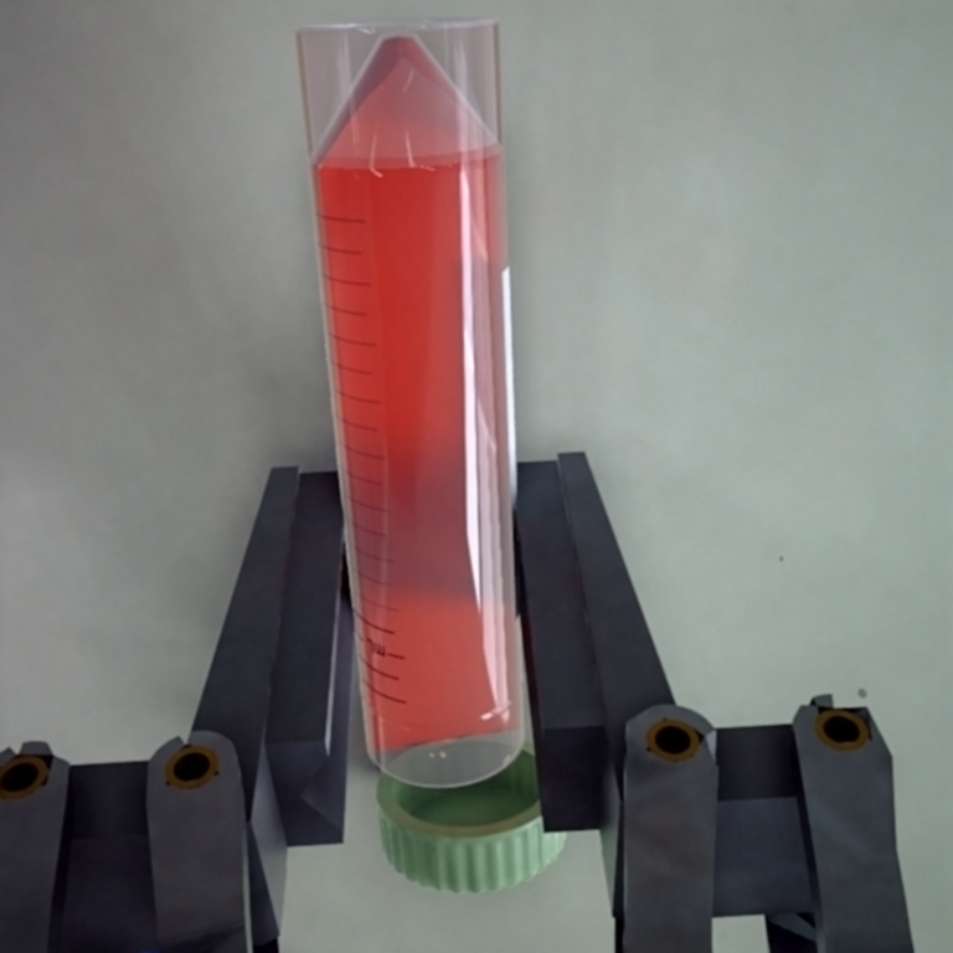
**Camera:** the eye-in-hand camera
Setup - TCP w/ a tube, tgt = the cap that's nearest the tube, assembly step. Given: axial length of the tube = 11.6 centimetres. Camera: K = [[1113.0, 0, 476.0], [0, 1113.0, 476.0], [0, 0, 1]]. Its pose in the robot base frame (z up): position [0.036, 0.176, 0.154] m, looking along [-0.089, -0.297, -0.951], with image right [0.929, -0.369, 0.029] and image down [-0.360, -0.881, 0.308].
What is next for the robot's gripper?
Swing the tube's tail end 7° farther from the camera, pivoting on its leading end. Shift the tube 3.7 mm right and 4.4 mm farther from the camera. Then push it straight in.
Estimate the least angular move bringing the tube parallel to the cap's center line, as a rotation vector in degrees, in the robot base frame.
[-7, 2, 1]
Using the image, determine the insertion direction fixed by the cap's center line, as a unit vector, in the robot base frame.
[-0.31, -0.95, 0.02]
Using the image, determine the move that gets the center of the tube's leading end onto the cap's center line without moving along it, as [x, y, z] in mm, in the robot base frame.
[3.4, -1.2, -4.5]
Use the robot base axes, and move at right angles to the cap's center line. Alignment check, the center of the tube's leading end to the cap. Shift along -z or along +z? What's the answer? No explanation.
-z
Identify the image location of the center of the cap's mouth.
[470, 781]
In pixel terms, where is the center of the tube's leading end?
[445, 738]
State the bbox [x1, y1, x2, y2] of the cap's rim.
[393, 741, 546, 827]
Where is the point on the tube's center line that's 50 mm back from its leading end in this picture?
[428, 476]
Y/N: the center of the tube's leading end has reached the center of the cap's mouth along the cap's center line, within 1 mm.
no
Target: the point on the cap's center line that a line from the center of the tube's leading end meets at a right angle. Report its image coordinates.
[466, 723]
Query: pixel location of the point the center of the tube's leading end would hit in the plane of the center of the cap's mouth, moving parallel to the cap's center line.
[450, 797]
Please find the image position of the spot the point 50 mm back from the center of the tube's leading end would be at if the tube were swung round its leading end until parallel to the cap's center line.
[424, 462]
